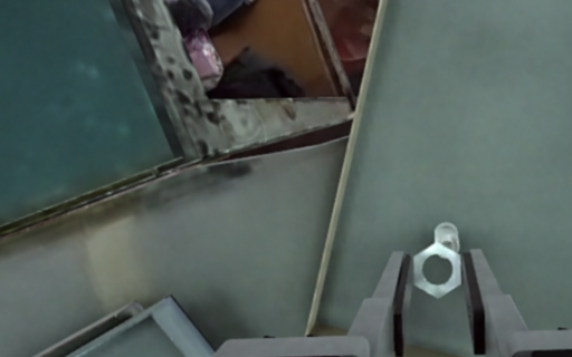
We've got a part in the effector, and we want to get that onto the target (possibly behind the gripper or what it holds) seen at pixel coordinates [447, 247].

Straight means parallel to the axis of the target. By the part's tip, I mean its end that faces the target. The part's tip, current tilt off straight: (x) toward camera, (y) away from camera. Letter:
y
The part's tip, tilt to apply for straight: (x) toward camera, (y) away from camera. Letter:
x
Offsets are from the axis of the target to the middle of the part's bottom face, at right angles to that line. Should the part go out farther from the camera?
Yes
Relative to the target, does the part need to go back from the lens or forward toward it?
Back from the lens, 2.4 mm.
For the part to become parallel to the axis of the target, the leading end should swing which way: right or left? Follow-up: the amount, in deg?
0°
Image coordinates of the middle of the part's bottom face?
(437, 269)
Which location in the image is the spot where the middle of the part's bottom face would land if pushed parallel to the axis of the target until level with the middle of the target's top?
(437, 242)
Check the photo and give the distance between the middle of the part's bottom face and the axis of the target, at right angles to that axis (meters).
0.0049 m
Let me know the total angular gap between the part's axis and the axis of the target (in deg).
19°
